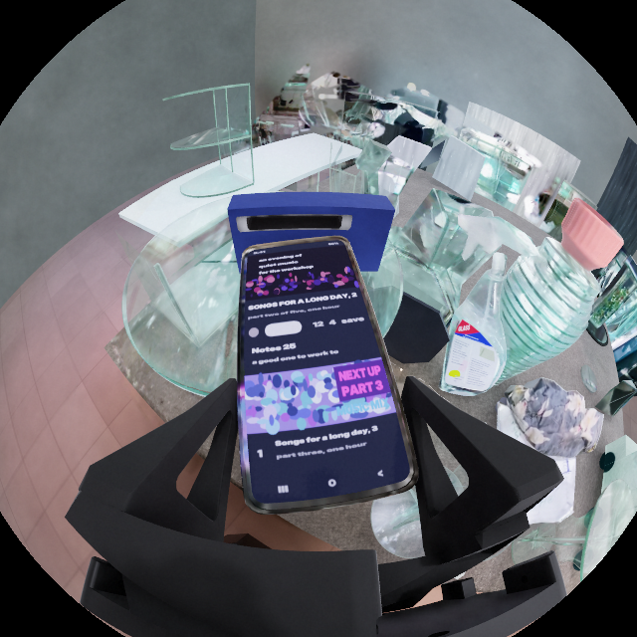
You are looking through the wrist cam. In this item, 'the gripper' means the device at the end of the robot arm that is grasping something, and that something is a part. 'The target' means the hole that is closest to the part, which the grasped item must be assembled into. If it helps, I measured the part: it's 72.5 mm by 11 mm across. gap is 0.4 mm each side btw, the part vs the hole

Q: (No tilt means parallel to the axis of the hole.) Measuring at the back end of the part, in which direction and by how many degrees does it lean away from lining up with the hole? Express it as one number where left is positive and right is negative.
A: -3°
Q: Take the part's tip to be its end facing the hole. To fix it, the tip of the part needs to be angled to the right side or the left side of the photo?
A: It needs to be angled to the right side.
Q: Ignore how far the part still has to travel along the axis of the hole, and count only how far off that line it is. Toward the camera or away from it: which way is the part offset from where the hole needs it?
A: Away
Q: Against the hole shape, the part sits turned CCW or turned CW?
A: CCW
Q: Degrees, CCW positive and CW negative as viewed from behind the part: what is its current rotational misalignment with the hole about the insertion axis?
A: 4°
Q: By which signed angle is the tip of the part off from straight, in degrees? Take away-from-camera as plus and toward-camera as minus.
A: -2°
